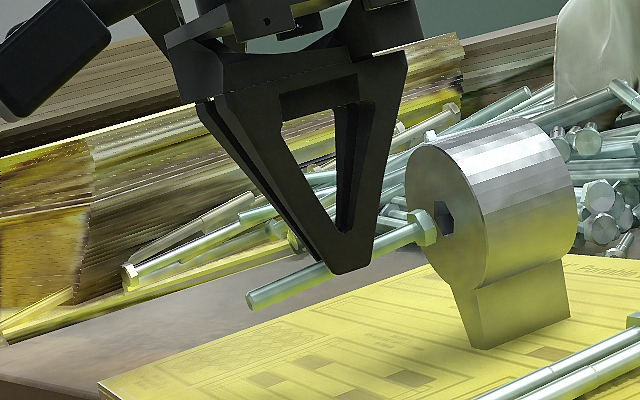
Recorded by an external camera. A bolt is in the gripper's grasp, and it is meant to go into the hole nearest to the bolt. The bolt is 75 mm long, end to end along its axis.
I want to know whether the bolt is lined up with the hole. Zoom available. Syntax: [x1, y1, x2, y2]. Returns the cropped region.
[270, 100, 490, 320]
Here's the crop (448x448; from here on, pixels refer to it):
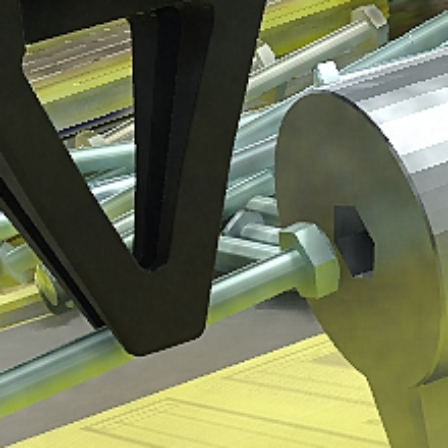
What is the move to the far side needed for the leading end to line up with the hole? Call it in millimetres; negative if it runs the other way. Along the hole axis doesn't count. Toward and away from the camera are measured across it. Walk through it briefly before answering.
Leading end at [322, 254], hole at [353, 242]
Gap along the axis ≈ 6.6 mm
Pushed straight in, it lands at [352, 243]
Its miss has a component of 1.5 px to the far side
Scale that way ≈ 2.42 px/mm
Offset = 1.5 / 2.42 = 0.6 mm
=> -0.6
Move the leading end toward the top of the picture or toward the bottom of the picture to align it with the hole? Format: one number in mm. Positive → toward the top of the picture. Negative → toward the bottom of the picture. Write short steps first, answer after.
Leading end at [322, 254], hole at [353, 242]
Gap along the axis ≈ 6.6 mm
Pushed straight in, it lands at [352, 243]
Its miss has a component of 1.1 px toward the bottom of the picture
Scale that way ≈ 5.39 px/mm
Offset = 1.1 / 5.39 = 0.2 mm
=> 0.2
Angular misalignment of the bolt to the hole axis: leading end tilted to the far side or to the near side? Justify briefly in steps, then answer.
Leading end at [322, 254]
50 mm back along its center line: [83, 358]
If it were straight, that would be at [82, 336]
The difference has a component of 6.4 px to the far side
At about 1.92 px/mm, that's 6.4 / 1.92 = 3.3 mm
Its rear end leans asin(3.3 / 50) = 4° that way, so its leading end points to the near side
=> near side
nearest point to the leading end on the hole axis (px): [323, 252]
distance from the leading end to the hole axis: 0.7 mm
